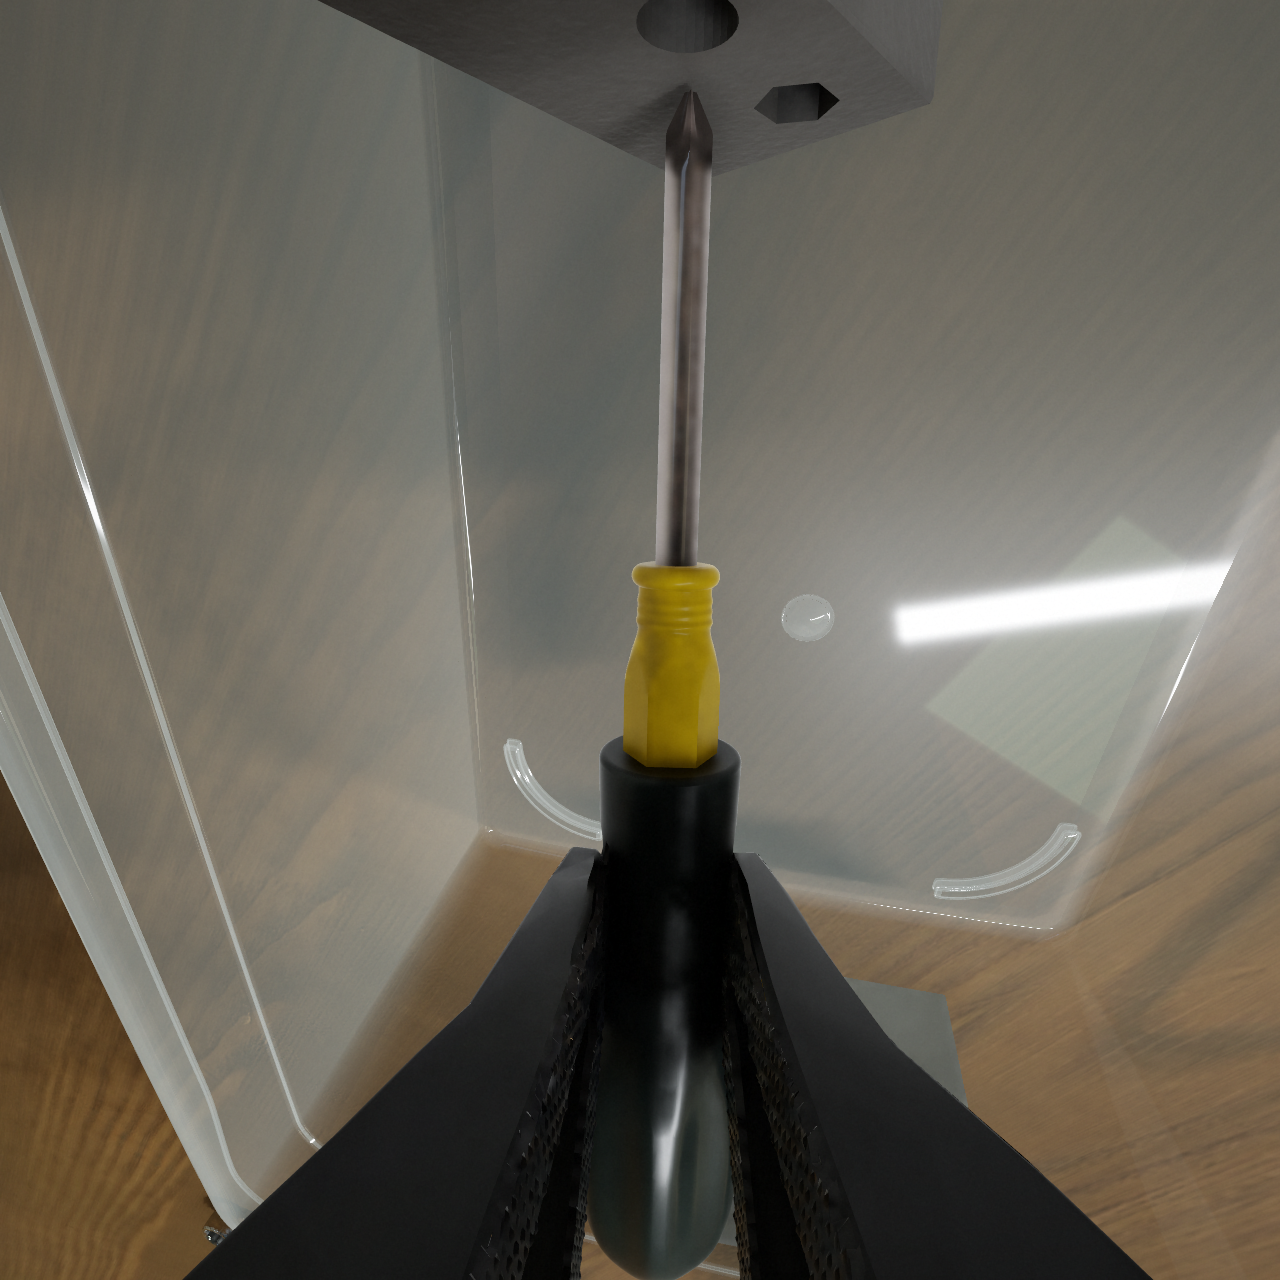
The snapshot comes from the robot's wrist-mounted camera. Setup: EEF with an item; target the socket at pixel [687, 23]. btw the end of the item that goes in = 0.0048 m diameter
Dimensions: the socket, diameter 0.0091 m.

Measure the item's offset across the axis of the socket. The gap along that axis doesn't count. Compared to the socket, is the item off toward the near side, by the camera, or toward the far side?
Toward the far side, 9.0 mm.
